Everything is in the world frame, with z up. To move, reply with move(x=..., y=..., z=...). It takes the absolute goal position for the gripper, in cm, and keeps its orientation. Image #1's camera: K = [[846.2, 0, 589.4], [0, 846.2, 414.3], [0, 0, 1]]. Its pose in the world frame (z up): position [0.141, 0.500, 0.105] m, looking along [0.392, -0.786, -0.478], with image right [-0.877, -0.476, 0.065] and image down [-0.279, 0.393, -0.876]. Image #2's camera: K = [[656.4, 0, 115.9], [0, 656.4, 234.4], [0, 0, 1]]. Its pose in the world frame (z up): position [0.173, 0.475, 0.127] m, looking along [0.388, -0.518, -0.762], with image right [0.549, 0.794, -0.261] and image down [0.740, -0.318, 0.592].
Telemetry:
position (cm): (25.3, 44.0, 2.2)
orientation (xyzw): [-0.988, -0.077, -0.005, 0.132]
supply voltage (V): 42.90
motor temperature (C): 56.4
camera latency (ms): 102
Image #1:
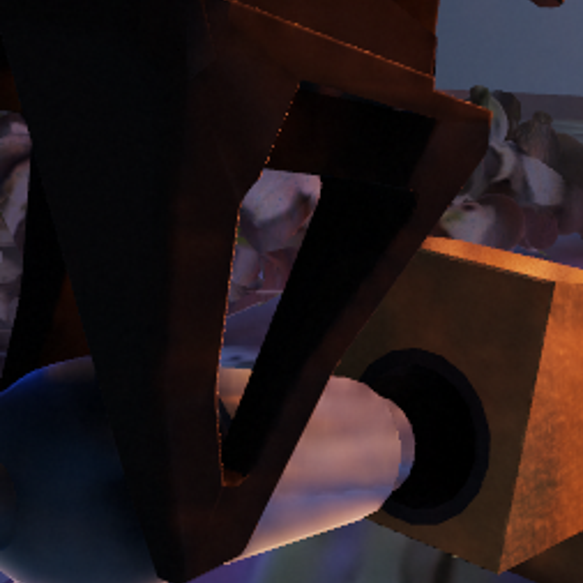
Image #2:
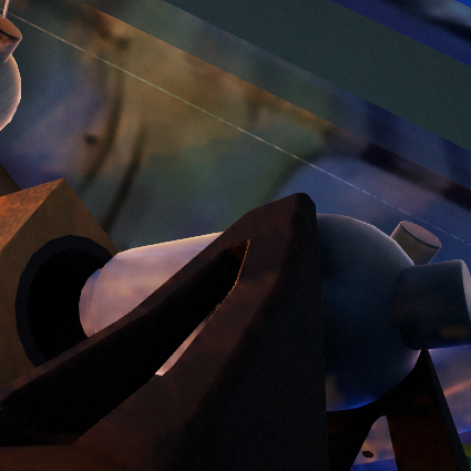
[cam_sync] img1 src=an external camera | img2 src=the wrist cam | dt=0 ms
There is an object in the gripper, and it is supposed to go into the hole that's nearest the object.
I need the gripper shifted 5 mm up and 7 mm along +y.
move(x=25.3, y=44.7, z=2.7)
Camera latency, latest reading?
102 ms
